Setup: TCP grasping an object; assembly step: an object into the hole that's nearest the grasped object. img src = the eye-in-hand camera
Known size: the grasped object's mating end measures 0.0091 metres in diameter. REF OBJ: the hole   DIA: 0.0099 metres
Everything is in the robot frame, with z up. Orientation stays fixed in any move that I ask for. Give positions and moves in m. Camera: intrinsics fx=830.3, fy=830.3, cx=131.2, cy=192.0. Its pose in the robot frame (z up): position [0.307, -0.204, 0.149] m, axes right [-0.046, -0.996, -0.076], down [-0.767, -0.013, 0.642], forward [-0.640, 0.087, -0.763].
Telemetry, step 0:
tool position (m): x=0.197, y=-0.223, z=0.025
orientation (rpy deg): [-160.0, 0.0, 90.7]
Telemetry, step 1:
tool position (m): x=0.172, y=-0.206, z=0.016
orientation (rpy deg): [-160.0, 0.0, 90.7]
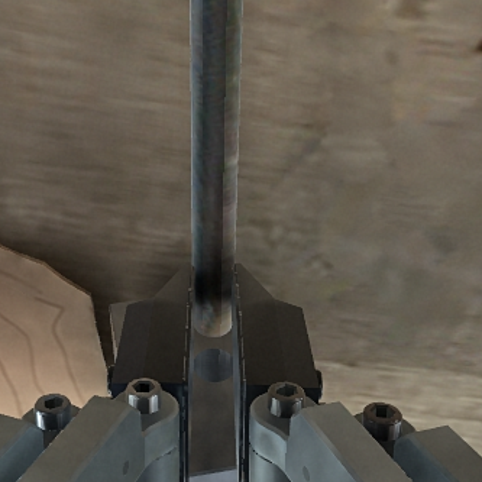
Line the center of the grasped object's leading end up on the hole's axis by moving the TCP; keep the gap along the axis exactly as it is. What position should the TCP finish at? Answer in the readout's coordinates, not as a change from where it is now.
x=0.172, y=-0.206, z=0.020
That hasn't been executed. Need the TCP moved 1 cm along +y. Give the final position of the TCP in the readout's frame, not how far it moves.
x=0.172, y=-0.196, z=0.016
